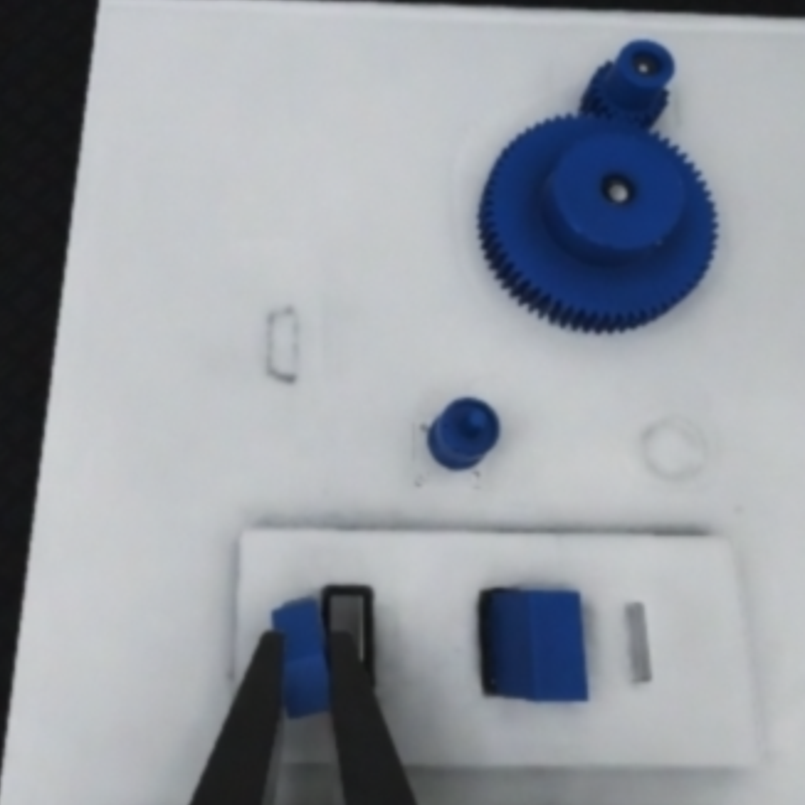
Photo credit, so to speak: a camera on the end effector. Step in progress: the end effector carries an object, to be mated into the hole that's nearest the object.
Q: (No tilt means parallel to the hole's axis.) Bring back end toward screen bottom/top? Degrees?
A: Toward screen top, 14°

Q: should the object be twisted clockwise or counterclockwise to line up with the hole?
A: clockwise

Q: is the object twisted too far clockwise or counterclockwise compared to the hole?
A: counterclockwise

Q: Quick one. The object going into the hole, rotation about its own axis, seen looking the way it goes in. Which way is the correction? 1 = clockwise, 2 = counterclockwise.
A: 1

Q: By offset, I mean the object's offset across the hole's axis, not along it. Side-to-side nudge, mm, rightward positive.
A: 8.6 mm

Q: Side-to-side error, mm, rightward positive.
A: -8.6 mm

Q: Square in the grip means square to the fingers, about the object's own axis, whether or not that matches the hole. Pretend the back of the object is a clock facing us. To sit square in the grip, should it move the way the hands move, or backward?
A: It should move the way the hands move, 15°.

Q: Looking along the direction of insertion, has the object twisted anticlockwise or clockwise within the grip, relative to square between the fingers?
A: anticlockwise
